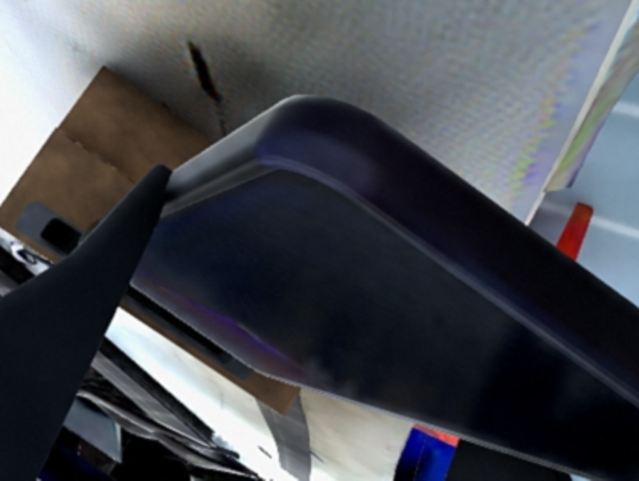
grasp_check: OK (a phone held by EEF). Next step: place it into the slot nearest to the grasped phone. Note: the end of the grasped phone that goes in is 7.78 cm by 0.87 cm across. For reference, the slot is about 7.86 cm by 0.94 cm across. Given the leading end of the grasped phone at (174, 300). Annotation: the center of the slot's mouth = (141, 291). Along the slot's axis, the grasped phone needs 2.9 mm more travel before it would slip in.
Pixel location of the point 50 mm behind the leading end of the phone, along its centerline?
(226, 303)
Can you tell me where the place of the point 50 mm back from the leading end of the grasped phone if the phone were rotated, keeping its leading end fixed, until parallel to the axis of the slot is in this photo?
(209, 344)
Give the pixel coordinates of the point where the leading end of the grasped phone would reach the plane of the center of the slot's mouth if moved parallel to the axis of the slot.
(173, 298)
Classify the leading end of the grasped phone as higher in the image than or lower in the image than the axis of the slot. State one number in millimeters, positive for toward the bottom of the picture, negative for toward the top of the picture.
3
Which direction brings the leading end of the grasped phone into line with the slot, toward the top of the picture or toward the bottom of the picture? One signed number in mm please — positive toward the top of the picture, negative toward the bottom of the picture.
3
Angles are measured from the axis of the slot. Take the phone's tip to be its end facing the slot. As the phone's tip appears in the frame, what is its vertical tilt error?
Tip tilted down
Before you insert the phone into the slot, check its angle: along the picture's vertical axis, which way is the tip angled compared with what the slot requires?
Down
